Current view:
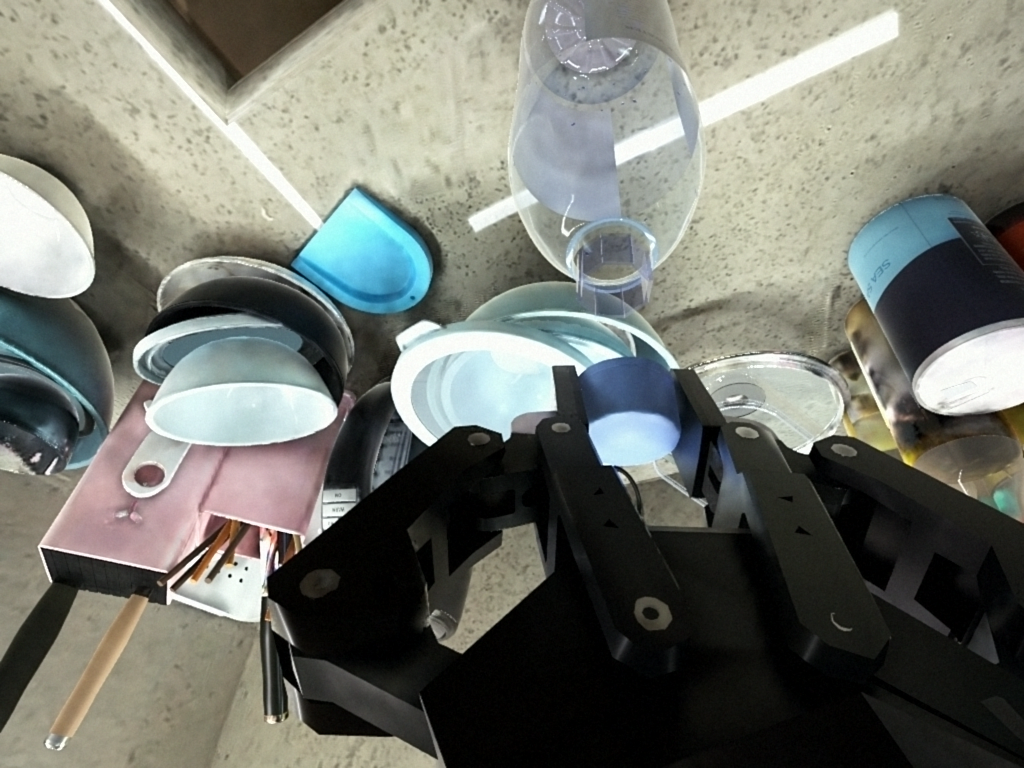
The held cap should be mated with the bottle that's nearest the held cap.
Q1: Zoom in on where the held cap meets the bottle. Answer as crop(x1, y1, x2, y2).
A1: crop(450, 210, 770, 530)
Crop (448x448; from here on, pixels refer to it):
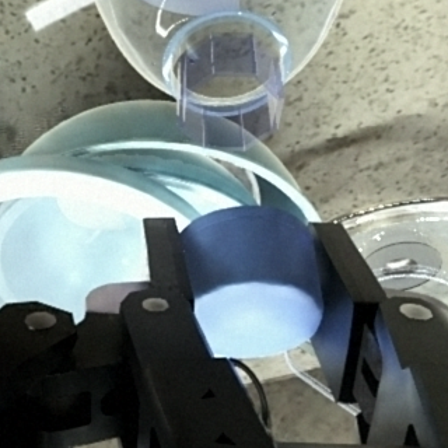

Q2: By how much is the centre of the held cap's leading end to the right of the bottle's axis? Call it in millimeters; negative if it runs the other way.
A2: +0.2

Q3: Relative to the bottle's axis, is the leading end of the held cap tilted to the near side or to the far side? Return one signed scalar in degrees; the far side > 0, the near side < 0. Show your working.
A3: If it were straight, the held cap would be seen about 50° from end-on
It's seen about 52° from end-on
Its rear end leans 52 - 50 = 2° to the far side, so its leading end points to the near side
So: -2

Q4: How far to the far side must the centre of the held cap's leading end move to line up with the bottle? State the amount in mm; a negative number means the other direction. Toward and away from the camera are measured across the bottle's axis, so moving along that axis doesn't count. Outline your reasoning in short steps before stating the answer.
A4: Leading end at (241, 250), bottle at (229, 113)
Gap along the axis ≈ 29.4 mm
Pushed straight on, it lands at (234, 156)
Its miss has a component of 43.1 px to the far side
Scale that way ≈ 3.2 px/mm
Offset = 43.1 / 3.2 = 13.5 mm
So: -13.5
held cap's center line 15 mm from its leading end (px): (247, 308)
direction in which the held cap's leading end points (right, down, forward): [0.04, -0.78, 0.62]
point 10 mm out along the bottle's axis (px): (232, 143)
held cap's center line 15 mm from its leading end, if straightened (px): (245, 307)
